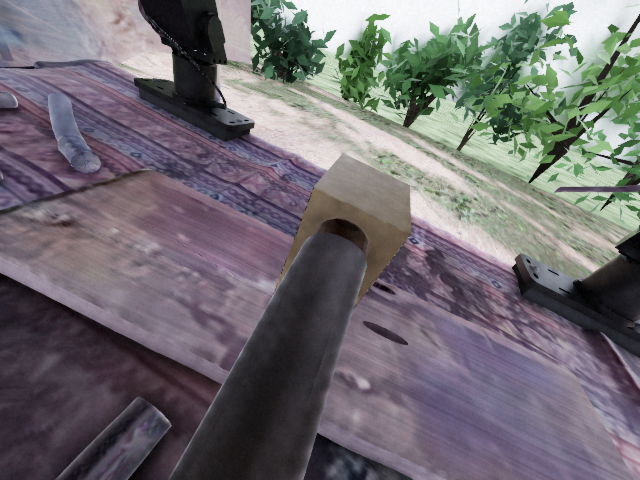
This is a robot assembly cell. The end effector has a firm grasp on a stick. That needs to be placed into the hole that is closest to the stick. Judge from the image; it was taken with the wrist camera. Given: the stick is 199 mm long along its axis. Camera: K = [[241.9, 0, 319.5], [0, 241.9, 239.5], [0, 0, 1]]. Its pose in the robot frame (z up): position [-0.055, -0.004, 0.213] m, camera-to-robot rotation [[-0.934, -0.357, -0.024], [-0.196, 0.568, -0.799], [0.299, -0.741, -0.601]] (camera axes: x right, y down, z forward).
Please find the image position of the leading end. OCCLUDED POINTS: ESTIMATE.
(333, 257)

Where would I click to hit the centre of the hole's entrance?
(340, 243)

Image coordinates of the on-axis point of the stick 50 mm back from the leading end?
(260, 428)

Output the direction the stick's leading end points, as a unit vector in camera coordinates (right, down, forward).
[0.34, -0.67, 0.66]

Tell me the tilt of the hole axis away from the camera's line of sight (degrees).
36°

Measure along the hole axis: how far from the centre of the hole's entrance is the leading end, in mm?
24.2 mm

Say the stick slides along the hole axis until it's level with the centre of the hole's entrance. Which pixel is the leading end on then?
(347, 224)

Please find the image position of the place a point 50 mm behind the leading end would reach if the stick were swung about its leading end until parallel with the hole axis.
(267, 419)

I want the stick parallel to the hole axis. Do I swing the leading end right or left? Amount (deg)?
left, 1°

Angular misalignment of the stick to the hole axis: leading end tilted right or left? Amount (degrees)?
right, 1°

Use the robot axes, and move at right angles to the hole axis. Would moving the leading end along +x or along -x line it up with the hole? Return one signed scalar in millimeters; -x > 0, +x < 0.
0.7

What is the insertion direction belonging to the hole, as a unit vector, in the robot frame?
[-0.10, -1.00, 0.00]

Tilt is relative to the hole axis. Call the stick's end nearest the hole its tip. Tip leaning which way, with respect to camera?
Toward the camera.

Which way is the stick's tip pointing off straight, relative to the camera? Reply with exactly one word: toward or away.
toward

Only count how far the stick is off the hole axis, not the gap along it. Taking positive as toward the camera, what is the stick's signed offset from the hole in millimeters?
+10.6 mm

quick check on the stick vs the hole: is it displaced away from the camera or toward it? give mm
toward the camera, 10.6 mm

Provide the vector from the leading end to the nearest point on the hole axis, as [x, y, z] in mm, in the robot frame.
[-0.7, 0.1, -10.6]
